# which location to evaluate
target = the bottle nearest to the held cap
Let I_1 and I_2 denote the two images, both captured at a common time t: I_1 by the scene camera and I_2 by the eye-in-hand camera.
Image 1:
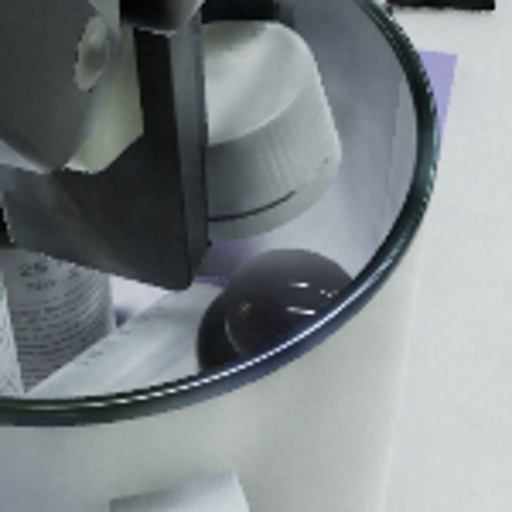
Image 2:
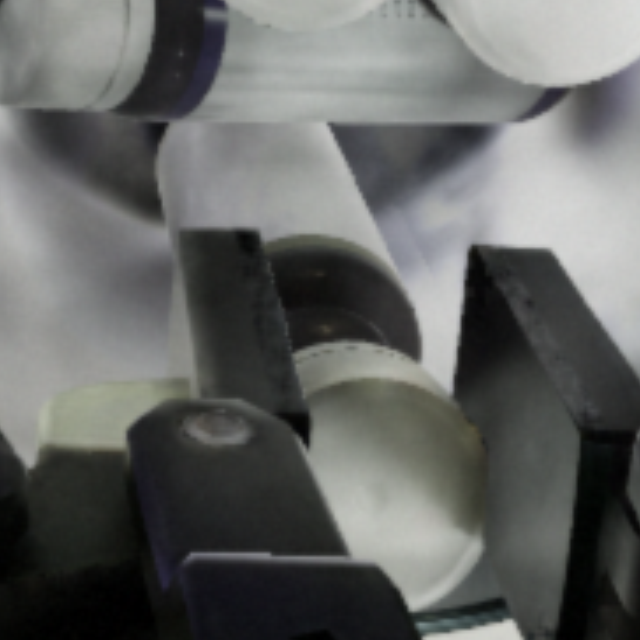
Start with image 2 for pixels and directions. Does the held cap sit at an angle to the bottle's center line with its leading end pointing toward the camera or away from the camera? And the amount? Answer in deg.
away, 14.2°
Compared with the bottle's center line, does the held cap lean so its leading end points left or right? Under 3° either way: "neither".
left
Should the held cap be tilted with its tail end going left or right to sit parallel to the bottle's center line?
left
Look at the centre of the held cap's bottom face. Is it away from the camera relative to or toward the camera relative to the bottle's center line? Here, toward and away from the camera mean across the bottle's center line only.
toward
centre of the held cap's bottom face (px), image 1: (242, 172)
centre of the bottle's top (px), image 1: (291, 297)
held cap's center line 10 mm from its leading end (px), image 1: (219, 103)
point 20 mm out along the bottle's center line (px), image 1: (296, 185)
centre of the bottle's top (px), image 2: (324, 396)
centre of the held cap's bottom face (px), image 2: (344, 458)
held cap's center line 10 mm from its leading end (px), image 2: (364, 488)
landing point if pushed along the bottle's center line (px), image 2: (307, 347)
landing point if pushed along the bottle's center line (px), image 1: (242, 298)
